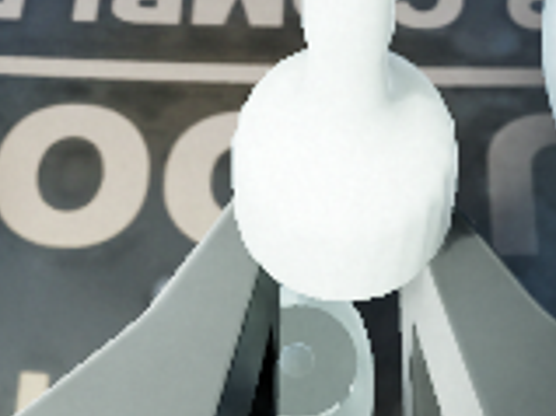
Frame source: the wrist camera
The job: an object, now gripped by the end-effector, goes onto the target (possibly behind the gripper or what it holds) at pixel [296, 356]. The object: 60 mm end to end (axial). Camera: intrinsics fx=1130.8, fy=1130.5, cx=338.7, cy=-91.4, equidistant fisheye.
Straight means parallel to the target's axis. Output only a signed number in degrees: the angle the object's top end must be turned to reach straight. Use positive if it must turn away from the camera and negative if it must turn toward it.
-2
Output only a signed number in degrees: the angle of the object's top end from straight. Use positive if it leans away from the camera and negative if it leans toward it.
2
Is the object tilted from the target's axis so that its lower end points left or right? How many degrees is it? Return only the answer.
right, 1 degree
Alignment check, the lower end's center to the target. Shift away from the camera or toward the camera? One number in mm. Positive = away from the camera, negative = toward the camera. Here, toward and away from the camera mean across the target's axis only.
-3.3
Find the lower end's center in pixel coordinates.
[343, 202]
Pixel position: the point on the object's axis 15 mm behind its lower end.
[346, 111]
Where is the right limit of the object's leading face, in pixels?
[452, 202]
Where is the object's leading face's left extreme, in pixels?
[234, 199]
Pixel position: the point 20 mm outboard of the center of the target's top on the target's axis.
[294, 297]
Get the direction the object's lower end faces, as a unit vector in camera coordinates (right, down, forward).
[-0.01, 0.65, 0.76]
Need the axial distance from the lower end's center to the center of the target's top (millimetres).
35.1 mm
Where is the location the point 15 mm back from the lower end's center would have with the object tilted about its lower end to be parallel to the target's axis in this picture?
[349, 117]
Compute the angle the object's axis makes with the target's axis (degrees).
2 degrees
